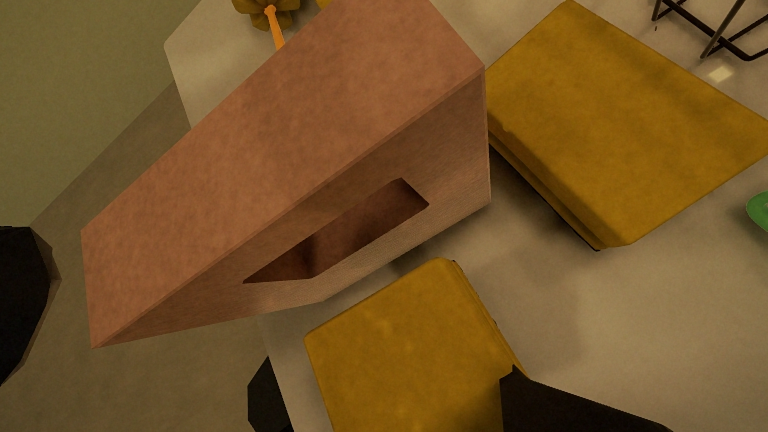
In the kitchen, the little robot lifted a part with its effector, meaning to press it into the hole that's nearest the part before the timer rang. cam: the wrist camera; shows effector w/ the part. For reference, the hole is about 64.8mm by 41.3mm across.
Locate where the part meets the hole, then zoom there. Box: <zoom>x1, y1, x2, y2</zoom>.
<zoom>130, 52, 510, 432</zoom>
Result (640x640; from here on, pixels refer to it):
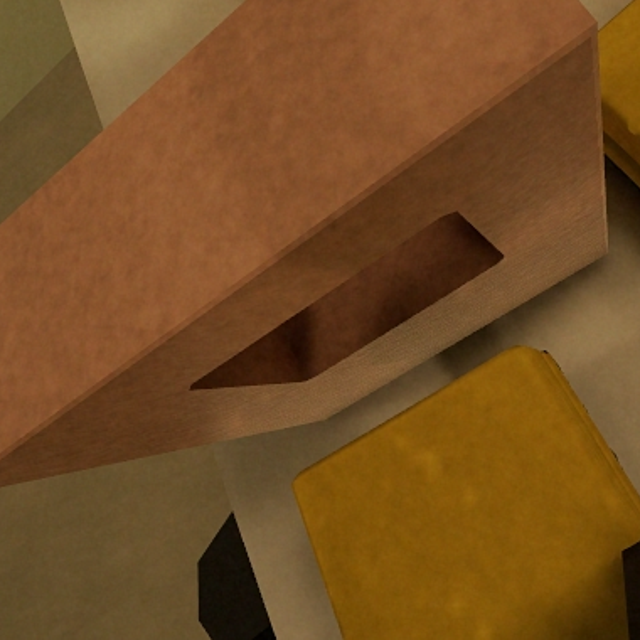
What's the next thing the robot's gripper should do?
Swing the part's rear end 3° farther from the camera, pivoting on its leading end. Shift the part 5.3 mm left and 23.2 mm closer to the camera. Then push it straight in.
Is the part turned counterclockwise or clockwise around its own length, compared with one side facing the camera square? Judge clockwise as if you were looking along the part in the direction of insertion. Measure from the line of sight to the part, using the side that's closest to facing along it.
counterclockwise
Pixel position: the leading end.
(429, 407)
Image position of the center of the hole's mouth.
(362, 317)
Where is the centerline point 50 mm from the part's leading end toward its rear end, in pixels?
(532, 623)
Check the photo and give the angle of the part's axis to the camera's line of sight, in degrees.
82°
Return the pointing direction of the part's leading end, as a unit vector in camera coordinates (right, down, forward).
[-0.44, -0.81, 0.38]
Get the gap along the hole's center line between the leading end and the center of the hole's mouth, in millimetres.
22.1 mm
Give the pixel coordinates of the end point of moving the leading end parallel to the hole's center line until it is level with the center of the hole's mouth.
(393, 332)
